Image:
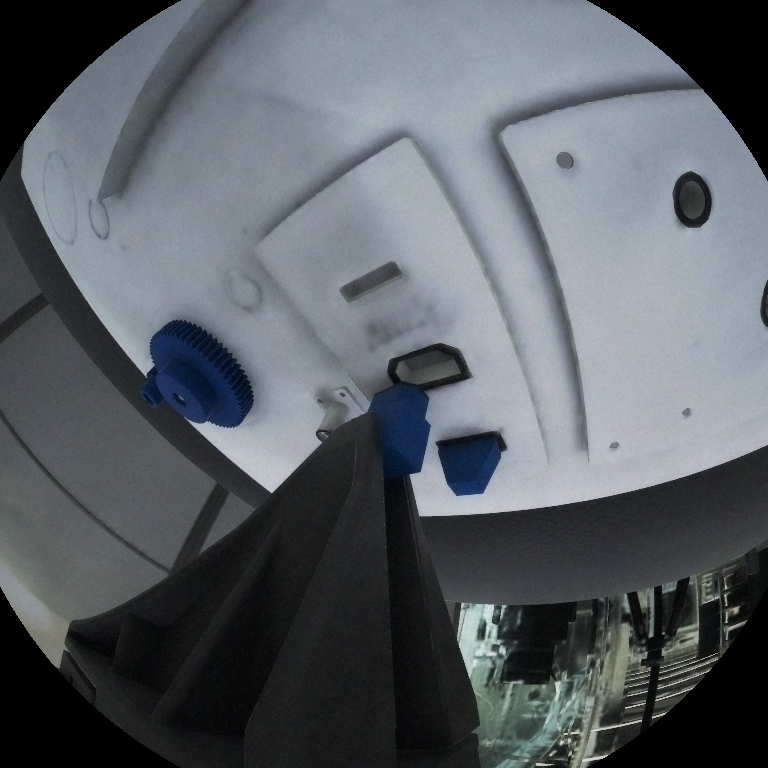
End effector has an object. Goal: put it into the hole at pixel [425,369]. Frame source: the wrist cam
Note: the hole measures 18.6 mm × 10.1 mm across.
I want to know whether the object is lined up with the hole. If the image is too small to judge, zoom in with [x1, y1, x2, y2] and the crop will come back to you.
[330, 270, 530, 470]
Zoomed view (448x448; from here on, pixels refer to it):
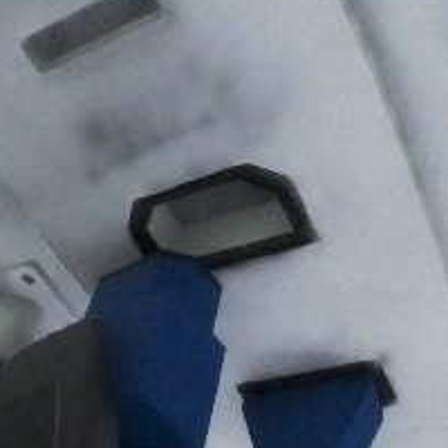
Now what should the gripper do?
Turn the object 8° clockwise, as seen from its tail end. Shift the object 0.5 cm to the right and 1.2 cm nearer to the camera. Then slide it straight in.
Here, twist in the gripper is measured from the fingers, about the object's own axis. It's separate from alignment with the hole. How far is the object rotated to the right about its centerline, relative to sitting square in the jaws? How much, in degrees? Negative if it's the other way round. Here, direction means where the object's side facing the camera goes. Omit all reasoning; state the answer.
-10
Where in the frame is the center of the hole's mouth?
(213, 223)
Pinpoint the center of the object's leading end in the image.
(151, 285)
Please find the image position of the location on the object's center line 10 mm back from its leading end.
(133, 341)
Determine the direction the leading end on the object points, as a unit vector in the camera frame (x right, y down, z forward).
[0.26, -0.67, 0.70]
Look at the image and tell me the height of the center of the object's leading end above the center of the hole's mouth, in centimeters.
0.2 cm
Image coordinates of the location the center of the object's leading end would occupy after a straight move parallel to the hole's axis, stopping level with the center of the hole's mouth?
(155, 273)
